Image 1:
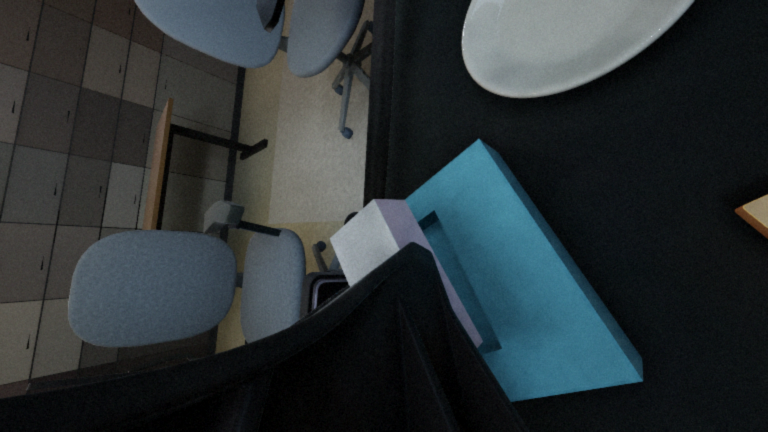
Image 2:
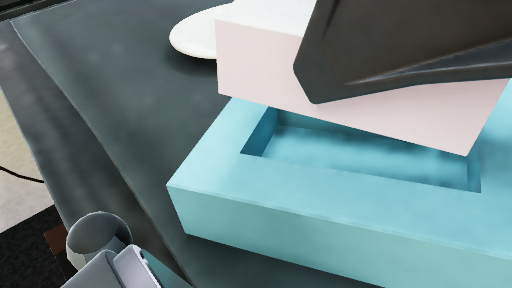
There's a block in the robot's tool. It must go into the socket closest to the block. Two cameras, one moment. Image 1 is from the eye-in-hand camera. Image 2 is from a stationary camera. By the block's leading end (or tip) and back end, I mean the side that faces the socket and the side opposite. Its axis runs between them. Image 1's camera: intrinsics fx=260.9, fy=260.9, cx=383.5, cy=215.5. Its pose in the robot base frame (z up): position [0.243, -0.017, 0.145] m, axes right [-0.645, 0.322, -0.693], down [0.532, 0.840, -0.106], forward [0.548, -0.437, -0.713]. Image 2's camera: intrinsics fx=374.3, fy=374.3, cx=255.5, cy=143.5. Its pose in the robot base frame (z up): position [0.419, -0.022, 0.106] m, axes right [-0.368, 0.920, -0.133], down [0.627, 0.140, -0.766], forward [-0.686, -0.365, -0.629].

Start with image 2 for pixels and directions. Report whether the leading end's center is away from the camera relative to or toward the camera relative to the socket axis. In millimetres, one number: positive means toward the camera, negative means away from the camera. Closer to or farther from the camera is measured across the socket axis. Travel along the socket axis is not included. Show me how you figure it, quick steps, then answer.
Image 2: leading end at (344, 90), socket at (357, 134)
Image 1: leading end at (413, 279), socket at (436, 285)
Let g be the gap along the axis, d the offset away from image 2's camera, and s the offset to the right in image 2
s ≈ -4.4 mm
In image 2 it looks 13.5 mm out along the axis: 0.78 g + 0.62 d + 0.01 s = 13.5
In image 1 it looks 10.2 mm out along the axis: 0.55 g - 0.76 d - 0.35 s = 10.2
Solving: g = 16.8 mm, d = 0.7 mm
Final answer: -0.7
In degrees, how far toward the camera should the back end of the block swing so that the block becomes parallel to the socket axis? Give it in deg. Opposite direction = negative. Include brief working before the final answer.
Leading end at (344, 90)
10 mm back along its center line: (350, 61)
If it were straight, that would be at (344, 60)
The difference has a component of 0.3 px toward the camera
At about 1.65 px/mm, that's 0.3 / 1.65 = 0.2 mm
Its back end leans asin(0.2 / 10) = 1° that way, so its leading end points away from the camera
Final answer: -1
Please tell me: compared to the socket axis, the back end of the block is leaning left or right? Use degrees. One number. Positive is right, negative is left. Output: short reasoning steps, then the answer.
Leading end at (344, 90)
10 mm back along its center line: (350, 61)
If it were straight, that would be at (344, 60)
The difference has a component of 5.8 px right
At about 3.54 px/mm, that's 5.8 / 3.54 = 1.6 mm
Its back end leans asin(1.6 / 10) = 9° that way, so its leading end points left
Final answer: 9
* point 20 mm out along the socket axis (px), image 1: (412, 288)
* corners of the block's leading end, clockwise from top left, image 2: (259, 43), (464, 86), (466, 157), (218, 93)
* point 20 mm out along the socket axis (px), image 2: (359, 82)
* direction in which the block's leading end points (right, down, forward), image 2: [-0.02, 0.74, 0.68]
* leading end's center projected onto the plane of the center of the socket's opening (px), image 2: (343, 132)
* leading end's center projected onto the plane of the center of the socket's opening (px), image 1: (432, 277)
